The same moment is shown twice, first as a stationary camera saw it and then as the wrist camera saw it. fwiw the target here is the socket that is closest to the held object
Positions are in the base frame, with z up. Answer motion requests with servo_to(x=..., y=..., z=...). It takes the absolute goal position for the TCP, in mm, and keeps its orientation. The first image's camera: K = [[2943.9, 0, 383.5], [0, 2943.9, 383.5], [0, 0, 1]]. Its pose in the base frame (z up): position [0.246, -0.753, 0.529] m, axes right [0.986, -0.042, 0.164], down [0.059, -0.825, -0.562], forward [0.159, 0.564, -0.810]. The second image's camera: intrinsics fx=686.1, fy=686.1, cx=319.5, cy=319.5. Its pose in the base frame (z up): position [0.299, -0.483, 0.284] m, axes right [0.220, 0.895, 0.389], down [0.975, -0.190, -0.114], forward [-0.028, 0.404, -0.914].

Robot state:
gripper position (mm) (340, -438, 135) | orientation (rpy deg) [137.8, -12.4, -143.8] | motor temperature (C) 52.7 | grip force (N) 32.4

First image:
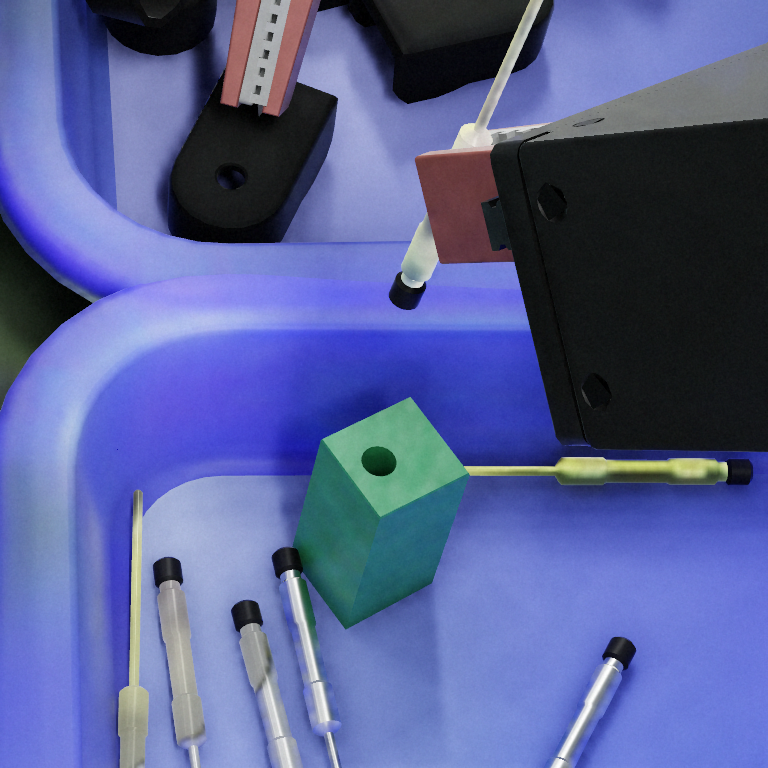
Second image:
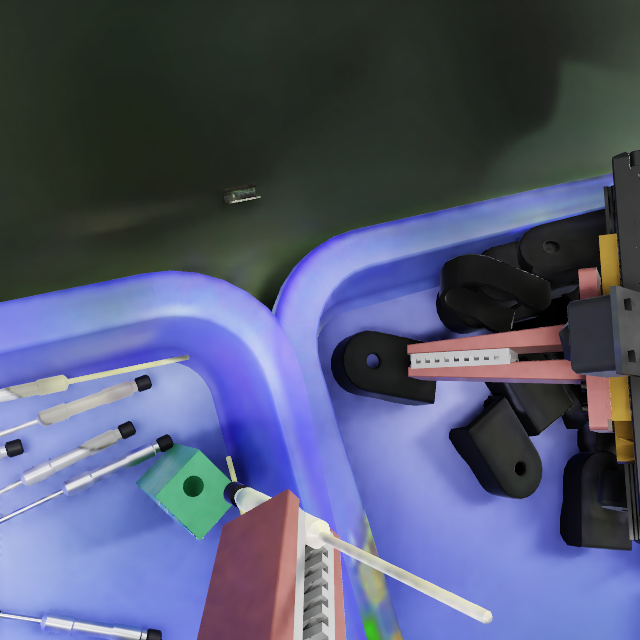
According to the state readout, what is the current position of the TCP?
(340, -438, 135)
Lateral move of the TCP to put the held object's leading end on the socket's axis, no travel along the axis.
servo_to(x=345, y=-437, z=135)
